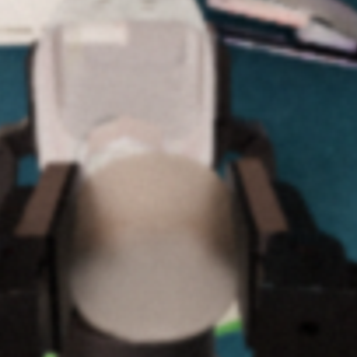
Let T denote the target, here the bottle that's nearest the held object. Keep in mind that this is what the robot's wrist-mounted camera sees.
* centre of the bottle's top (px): (126, 187)
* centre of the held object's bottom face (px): (154, 212)
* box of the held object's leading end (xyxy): [75, 150, 233, 266]
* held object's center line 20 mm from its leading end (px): (154, 288)
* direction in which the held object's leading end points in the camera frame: [-0.05, -0.58, 0.82]
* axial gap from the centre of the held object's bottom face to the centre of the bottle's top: 0.0325 m
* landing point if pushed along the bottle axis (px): (152, 154)
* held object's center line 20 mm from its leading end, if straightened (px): (156, 260)
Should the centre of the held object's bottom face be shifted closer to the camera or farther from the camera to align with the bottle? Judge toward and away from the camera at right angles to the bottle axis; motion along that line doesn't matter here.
farther
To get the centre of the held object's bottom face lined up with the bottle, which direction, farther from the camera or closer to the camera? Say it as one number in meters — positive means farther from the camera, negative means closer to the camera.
0.0087
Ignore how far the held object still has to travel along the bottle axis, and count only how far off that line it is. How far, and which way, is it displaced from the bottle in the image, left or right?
6.4 mm right
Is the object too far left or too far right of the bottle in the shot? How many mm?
Right, 6.4 mm
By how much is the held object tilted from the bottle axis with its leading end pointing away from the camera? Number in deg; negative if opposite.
-18
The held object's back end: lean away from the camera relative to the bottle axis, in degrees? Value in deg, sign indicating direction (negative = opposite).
18
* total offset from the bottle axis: 0.0108 m
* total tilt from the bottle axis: 18 deg
